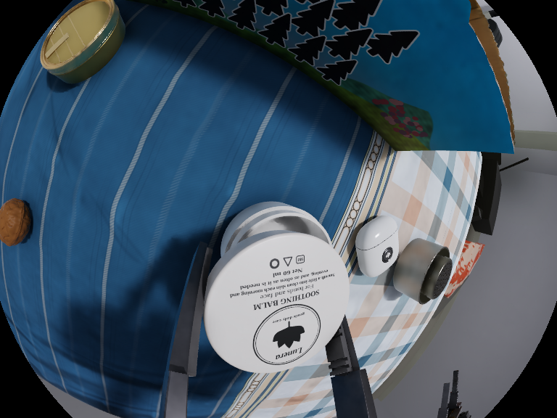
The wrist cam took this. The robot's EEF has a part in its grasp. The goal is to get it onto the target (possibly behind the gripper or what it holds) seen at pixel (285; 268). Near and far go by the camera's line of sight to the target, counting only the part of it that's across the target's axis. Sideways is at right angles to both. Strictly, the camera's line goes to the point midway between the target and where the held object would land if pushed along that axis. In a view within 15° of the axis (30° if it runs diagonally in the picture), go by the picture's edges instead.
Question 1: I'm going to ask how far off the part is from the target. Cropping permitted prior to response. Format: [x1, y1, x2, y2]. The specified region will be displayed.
[140, 140, 380, 380]
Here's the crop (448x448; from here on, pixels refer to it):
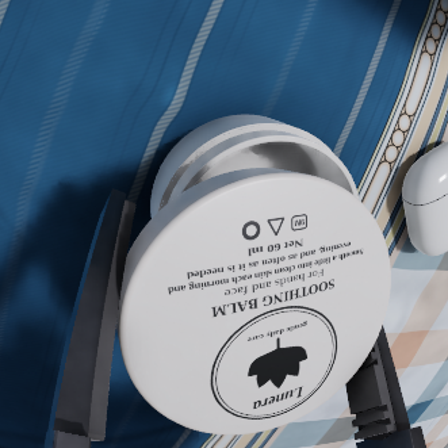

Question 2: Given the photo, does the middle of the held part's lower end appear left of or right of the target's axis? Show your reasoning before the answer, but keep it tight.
Leading end at (256, 303), target at (272, 239)
Gap along the axis ≈ 22.1 mm
Pushed straight on, it lands at (231, 262)
Its miss has a component of 46.9 px left
Scale that way ≈ 3.29 px/mm
Offset = 46.9 / 3.29 = 14.3 mm
So: Left

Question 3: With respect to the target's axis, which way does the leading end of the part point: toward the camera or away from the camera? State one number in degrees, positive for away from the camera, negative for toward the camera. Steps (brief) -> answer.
Leading end at (256, 303)
10 mm back along its center line: (273, 320)
If it were straight, that would be at (270, 327)
The difference has a component of 3.0 px toward the camera
At about 3.04 px/mm, that's 3.0 / 3.04 = 1.0 mm
Its tail end leans asin(1.0 / 10) = 6° that way, so its leading end points away from the camera
So: 6

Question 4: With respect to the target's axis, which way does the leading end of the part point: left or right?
Left
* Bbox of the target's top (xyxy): [166, 136, 360, 323]
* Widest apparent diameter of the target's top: 207 px
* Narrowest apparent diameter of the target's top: 172 px
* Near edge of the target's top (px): (216, 154)
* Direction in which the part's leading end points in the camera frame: [-0.41, 0.01, 0.91]
